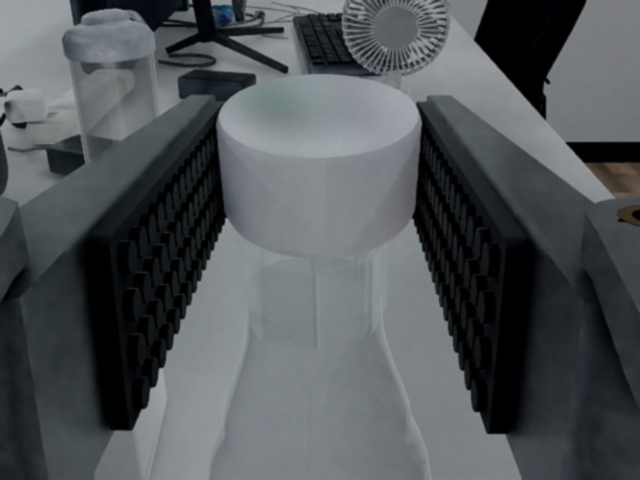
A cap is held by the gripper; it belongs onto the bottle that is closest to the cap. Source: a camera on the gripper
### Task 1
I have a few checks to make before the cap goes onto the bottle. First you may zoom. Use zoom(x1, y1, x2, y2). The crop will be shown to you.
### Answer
zoom(210, 60, 470, 320)
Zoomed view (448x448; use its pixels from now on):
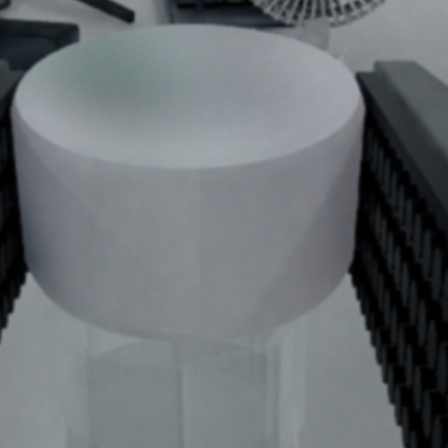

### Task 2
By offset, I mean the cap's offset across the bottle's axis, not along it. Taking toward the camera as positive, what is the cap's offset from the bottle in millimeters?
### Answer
1.7 mm

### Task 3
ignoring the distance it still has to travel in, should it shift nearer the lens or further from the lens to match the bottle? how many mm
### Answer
further from the lens, 1.7 mm

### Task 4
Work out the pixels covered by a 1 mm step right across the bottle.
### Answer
9.5

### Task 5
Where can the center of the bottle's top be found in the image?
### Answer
(174, 305)

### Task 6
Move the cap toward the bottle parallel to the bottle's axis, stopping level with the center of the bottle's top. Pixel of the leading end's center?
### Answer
(189, 312)

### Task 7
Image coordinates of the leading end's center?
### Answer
(189, 256)

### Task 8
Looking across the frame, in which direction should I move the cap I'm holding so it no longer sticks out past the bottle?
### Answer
To the left.

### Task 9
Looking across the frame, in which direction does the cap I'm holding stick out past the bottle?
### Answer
To the right.

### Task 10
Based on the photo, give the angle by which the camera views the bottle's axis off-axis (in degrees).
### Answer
63.7 degrees

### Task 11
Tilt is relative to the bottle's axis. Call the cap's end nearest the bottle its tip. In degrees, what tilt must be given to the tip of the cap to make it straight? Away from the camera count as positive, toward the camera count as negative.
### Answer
-7.4°

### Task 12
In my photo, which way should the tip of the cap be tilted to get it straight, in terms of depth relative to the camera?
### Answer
Toward the camera

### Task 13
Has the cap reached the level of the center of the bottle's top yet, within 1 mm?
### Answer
no

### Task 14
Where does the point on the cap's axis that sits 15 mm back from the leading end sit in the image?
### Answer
(188, 122)

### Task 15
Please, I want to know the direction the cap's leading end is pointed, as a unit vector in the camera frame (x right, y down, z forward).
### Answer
[0.01, 0.83, 0.56]

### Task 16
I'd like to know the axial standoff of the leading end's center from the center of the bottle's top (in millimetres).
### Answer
6.4 mm
